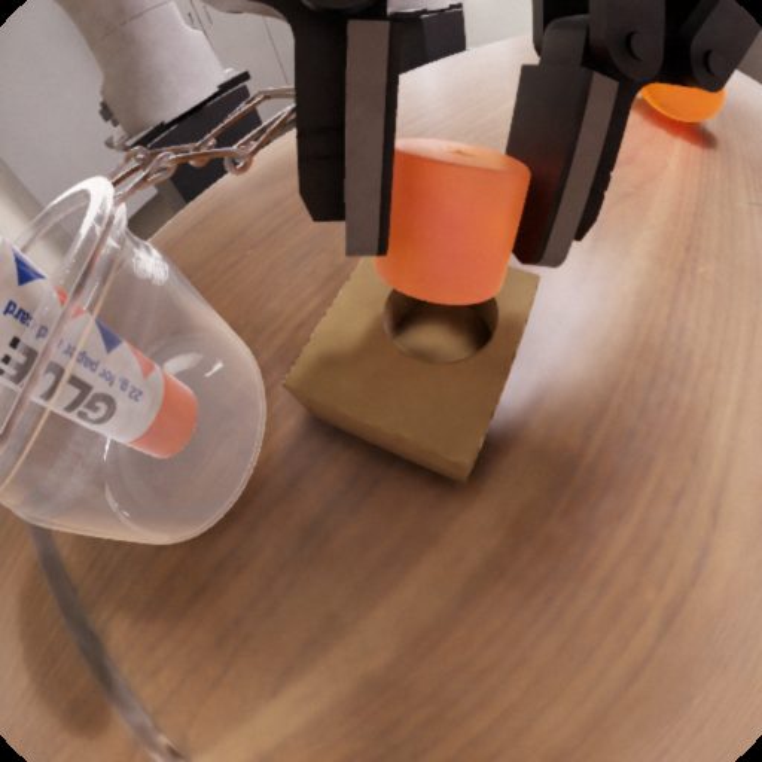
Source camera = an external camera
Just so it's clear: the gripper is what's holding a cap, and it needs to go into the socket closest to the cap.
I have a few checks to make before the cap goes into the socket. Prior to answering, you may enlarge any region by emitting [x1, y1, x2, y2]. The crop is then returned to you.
[290, 120, 590, 420]
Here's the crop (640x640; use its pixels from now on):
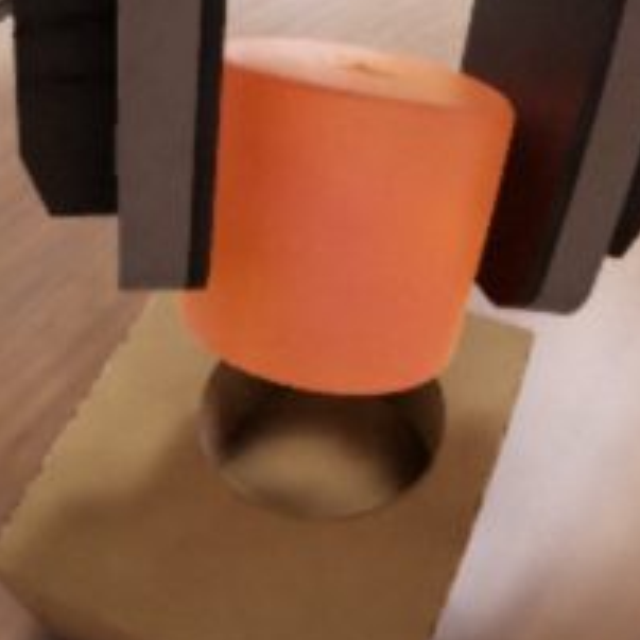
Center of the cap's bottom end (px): (317,314)
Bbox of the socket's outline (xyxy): [198, 315, 445, 516]
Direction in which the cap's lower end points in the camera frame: [-0.06, 0.67, 0.74]
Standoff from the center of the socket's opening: 15.1 mm
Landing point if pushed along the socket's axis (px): (323,404)
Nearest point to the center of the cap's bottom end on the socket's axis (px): (316,316)

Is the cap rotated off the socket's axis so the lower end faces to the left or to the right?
Left

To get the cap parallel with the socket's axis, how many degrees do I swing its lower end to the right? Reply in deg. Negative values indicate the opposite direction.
12

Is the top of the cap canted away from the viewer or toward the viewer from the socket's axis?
Away
